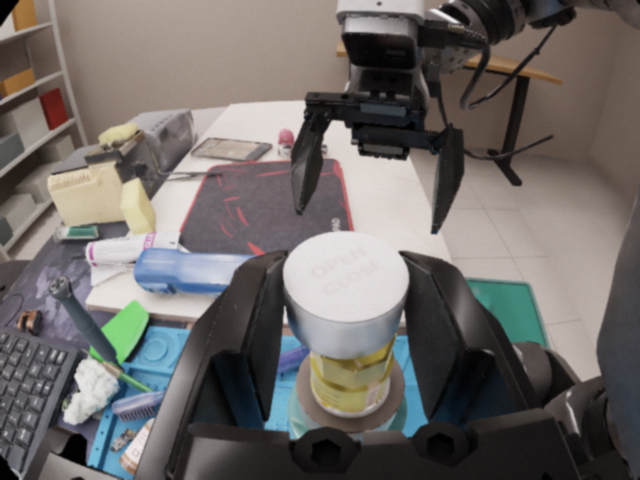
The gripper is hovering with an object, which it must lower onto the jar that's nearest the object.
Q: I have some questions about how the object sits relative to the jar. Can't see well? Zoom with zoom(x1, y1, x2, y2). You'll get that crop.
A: zoom(260, 250, 470, 460)
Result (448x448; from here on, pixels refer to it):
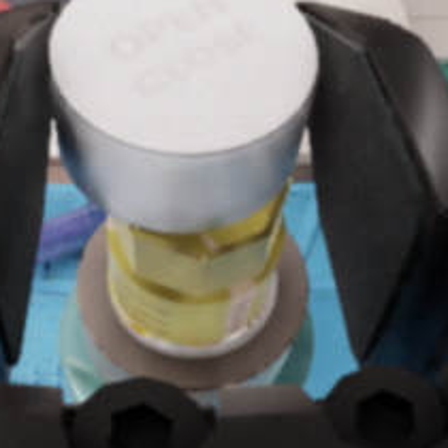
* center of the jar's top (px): (200, 180)
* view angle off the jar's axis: 34°
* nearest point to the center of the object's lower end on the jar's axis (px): (207, 107)
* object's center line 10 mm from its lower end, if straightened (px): (181, 81)
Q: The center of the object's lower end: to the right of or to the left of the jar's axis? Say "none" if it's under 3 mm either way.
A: left
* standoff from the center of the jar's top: 19 mm
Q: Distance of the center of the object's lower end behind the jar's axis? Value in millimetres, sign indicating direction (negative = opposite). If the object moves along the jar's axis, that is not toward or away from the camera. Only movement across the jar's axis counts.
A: -4
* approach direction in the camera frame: [0.02, 0.77, 0.64]
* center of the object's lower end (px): (178, 127)
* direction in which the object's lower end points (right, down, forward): [0.01, 0.77, 0.64]
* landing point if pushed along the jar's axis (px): (175, 199)
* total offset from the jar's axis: 6 mm
